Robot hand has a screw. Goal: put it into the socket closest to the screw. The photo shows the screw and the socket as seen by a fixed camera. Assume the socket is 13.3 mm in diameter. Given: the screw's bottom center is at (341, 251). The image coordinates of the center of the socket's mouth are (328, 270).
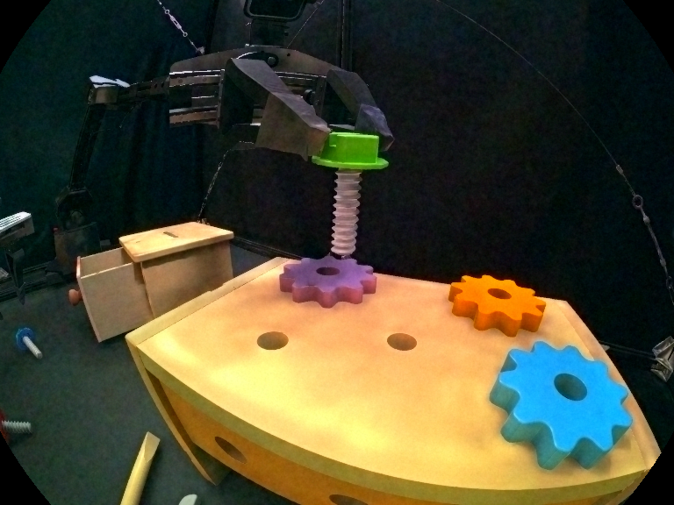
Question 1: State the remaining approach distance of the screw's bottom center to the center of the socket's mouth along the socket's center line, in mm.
12.8 mm
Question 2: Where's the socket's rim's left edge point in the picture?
(316, 270)
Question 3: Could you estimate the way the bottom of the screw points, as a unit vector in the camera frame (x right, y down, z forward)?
[-0.06, 0.87, 0.48]
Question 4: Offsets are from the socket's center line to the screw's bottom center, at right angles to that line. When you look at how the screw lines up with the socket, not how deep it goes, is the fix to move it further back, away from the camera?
Yes
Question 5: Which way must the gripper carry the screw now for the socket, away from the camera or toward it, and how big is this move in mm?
Away from the camera, 5.2 mm.
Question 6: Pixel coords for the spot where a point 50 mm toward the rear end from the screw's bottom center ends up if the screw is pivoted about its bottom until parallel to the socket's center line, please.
(344, 153)
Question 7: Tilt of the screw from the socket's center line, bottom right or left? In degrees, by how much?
Left, 2°
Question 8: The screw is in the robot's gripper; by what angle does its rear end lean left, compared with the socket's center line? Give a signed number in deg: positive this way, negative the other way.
-2
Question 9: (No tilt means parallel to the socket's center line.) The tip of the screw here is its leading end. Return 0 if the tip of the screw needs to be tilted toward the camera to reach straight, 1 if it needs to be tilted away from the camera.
0
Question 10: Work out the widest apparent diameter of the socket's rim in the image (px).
24 px
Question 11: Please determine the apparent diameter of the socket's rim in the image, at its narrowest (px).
9 px
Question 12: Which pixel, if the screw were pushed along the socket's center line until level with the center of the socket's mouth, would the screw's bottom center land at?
(340, 274)
